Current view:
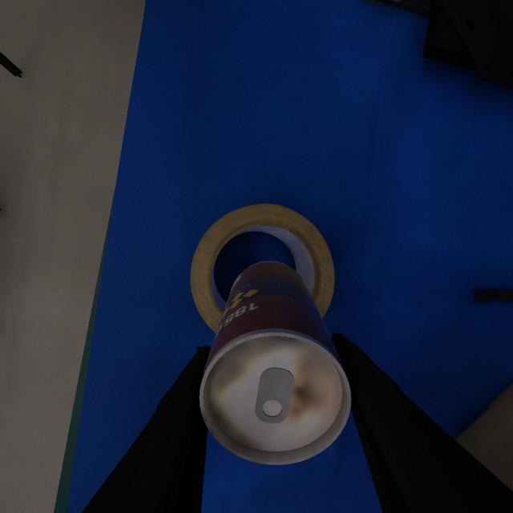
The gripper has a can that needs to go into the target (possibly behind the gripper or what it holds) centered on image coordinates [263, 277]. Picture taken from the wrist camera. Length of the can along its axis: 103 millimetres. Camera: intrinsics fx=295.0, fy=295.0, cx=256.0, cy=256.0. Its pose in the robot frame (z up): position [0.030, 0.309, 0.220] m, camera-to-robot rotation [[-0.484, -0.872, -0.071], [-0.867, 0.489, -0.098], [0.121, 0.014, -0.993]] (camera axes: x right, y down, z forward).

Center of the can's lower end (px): (269, 296)
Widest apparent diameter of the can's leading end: 74 px
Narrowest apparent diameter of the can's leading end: 70 px
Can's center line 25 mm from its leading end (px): (270, 311)
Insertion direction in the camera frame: [-0.12, -0.01, 0.99]
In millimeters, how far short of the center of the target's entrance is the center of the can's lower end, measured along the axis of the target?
Unclear when looking along the axis: about 7 to 30 mm. A side view would help.
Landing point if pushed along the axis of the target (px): (265, 293)
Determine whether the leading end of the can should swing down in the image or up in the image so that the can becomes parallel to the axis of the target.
Down
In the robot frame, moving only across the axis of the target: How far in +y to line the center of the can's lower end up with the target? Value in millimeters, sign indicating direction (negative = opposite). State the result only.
-4.5
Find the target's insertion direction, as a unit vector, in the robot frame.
[0.00, 0.00, -1.00]
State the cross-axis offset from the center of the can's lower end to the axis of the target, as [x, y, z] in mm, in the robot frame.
[11.1, -4.5, 0.0]
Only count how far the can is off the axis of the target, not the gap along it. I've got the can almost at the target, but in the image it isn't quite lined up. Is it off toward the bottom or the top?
bottom
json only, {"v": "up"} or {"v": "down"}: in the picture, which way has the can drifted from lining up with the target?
{"v": "down"}
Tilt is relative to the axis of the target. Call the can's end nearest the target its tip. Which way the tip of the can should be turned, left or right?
It should be turned to the left.
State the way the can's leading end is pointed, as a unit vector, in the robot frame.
[0.10, -0.22, -0.97]
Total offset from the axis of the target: 12.0 mm
